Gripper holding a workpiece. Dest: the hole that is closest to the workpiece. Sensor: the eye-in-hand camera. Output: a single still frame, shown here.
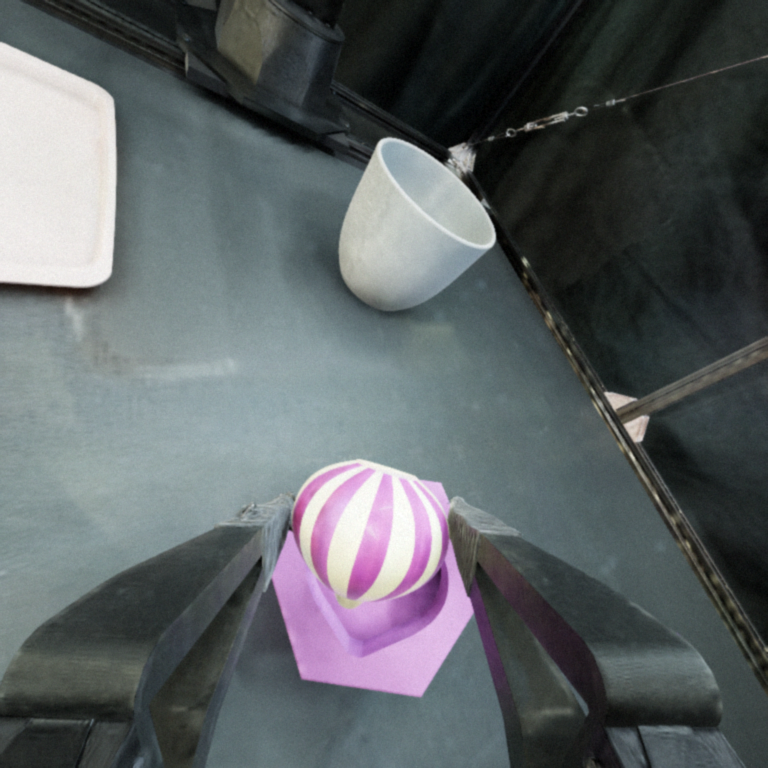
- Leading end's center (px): (369, 524)
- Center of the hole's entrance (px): (376, 574)
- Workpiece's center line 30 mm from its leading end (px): (372, 554)
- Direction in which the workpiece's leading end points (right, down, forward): [-0.06, 0.09, 0.99]
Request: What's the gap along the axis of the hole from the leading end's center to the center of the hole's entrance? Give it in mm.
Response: Hard to tell when looking along the axis: roughly 22 to 41 mm. A side view would help.
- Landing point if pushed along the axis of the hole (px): (370, 518)
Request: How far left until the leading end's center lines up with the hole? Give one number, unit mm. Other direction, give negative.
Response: -3
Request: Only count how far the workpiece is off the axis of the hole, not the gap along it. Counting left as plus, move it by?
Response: -3 mm
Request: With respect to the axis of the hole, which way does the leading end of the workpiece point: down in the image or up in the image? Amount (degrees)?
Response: Up, 11.1°
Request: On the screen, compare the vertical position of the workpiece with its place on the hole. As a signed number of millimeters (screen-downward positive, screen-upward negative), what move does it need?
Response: +22 mm
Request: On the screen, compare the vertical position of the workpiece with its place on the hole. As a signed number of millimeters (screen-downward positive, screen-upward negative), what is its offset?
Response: -22 mm
